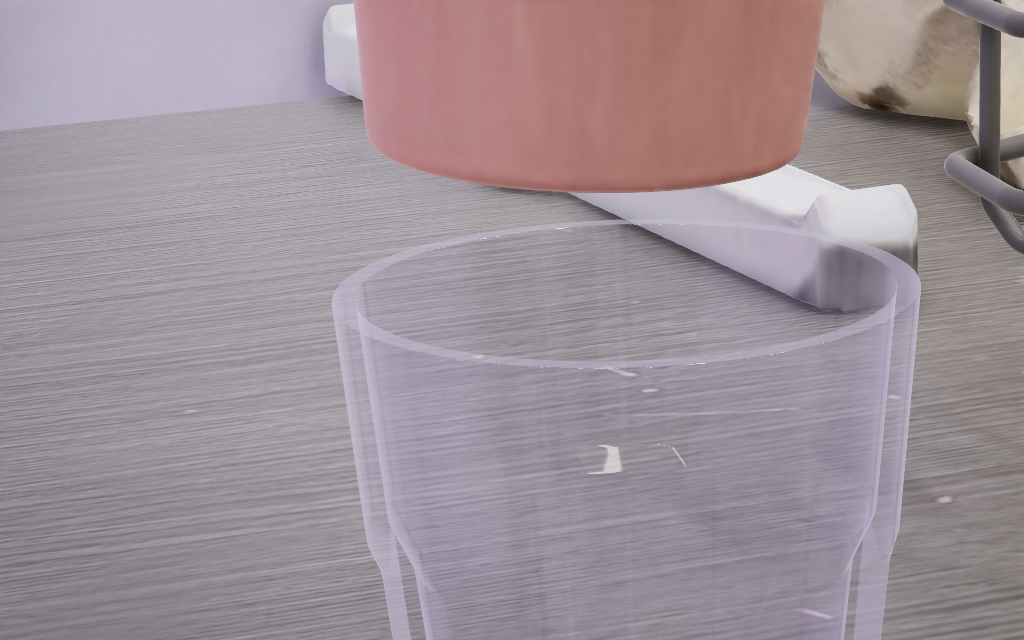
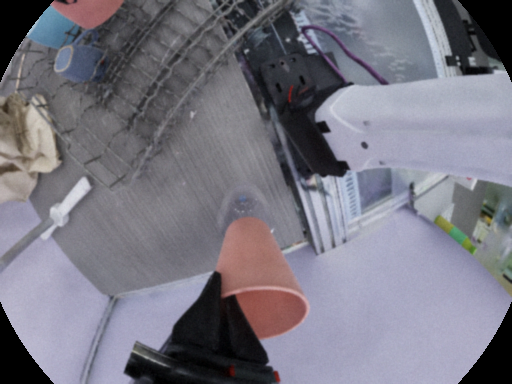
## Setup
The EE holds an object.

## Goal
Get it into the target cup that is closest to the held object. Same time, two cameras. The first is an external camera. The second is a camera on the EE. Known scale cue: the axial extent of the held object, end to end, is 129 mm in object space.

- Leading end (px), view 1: [584, 152]
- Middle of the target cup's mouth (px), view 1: [625, 286]
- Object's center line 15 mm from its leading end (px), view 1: [587, 46]
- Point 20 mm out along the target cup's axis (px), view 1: [621, 149]
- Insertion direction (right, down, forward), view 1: [0.04, 0.96, 0.26]
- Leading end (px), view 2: [248, 235]
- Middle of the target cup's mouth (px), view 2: [246, 224]
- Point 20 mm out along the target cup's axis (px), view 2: [246, 232]
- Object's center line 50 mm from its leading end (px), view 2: [251, 260]
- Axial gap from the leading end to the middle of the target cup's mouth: 20.0 mm
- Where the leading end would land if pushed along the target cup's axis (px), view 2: [247, 227]
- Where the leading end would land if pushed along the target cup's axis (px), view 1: [589, 290]

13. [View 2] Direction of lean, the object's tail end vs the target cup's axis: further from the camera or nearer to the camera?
Nearer

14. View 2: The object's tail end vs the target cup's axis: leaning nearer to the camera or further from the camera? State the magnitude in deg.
Nearer, 3°

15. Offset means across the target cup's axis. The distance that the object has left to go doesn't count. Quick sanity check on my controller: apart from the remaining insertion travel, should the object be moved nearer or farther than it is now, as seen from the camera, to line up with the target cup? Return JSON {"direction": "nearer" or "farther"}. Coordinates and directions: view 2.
{"direction": "nearer"}

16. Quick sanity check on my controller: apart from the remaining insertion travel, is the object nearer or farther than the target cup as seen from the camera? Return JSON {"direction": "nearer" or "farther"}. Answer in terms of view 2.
{"direction": "farther"}

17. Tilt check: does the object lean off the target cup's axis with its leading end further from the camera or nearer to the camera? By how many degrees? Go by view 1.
0°

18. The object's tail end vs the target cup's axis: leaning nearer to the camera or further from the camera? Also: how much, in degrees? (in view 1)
0°
